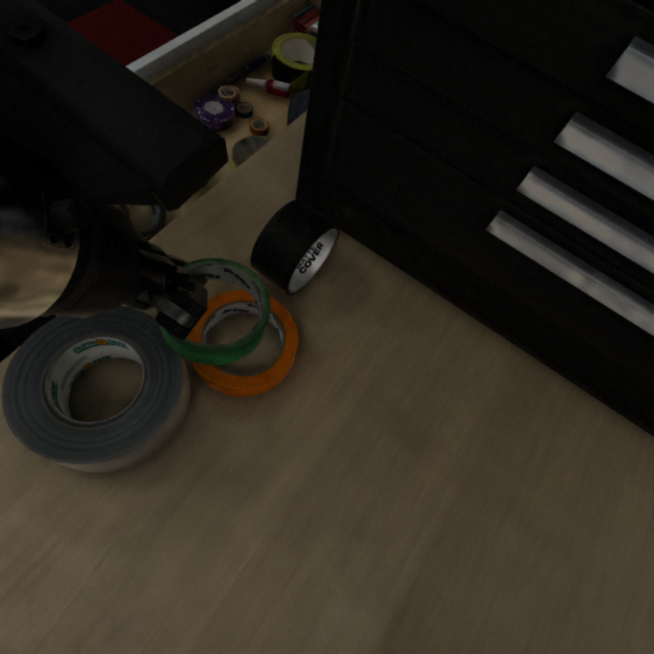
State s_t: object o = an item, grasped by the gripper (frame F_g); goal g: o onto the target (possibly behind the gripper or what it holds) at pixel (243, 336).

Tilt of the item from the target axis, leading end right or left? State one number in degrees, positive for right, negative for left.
-3
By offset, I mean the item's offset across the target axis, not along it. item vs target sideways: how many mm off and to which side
23.9 mm, left
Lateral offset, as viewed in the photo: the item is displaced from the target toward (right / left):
Left
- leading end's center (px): (215, 317)
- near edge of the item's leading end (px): (219, 365)
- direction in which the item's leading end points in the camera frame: [-0.21, 0.45, 0.87]
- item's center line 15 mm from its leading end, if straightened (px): (214, 309)
